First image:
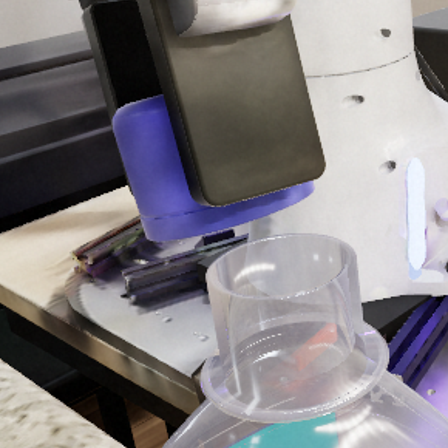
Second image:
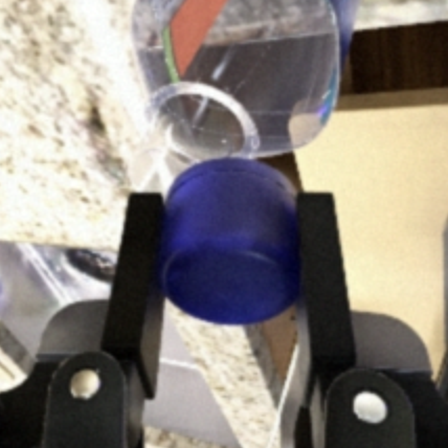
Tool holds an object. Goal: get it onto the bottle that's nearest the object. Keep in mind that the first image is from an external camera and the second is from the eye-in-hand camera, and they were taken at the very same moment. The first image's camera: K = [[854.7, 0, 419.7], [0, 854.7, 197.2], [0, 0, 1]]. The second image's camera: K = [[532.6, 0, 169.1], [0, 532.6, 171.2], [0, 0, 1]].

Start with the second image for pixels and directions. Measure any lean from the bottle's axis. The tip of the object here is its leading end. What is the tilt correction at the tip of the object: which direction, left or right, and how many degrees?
Right, 13°

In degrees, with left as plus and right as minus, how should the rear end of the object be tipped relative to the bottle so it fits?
+13°

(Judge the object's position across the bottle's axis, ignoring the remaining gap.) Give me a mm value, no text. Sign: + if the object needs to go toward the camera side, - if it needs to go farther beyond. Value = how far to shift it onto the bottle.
-6.2

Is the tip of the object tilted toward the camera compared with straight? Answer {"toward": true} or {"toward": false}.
{"toward": false}

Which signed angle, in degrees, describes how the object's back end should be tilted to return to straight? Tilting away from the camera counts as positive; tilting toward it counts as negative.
+8°

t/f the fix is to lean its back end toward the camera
false

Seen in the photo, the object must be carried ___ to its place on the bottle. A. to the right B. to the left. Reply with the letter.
B
